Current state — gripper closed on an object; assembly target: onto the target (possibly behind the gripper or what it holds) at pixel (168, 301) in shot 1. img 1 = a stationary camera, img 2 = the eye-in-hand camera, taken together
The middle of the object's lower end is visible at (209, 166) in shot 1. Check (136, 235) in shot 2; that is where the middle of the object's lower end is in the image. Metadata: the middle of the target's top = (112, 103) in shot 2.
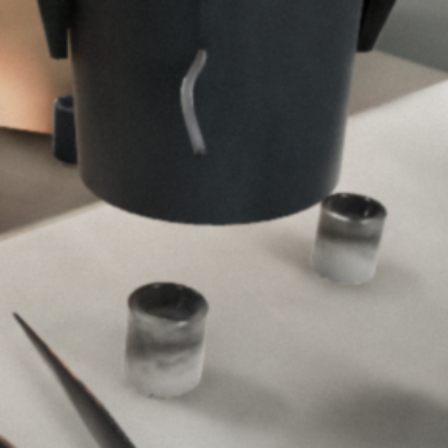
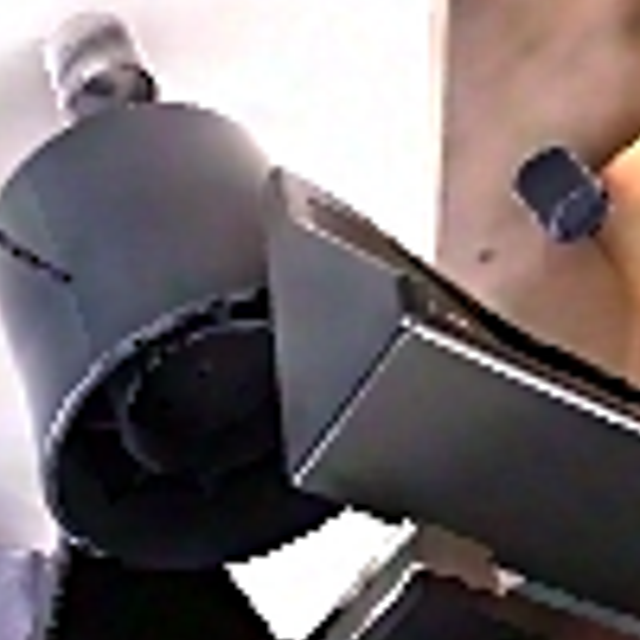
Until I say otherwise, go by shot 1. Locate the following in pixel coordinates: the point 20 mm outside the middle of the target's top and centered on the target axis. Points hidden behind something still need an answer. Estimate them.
(176, 219)
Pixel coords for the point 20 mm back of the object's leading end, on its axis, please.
(211, 68)
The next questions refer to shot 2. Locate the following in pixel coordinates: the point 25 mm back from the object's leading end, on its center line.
(184, 329)
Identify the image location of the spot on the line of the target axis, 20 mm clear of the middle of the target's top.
(138, 168)
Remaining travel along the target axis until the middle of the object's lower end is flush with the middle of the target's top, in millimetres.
32.2 mm
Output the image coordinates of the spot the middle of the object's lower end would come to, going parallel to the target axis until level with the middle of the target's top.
(94, 124)
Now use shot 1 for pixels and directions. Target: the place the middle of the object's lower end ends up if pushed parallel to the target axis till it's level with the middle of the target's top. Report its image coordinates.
(193, 303)
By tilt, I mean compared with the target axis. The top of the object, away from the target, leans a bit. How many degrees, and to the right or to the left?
4° to the left
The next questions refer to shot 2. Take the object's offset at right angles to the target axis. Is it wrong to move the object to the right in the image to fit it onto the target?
No
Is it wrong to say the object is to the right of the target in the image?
Yes
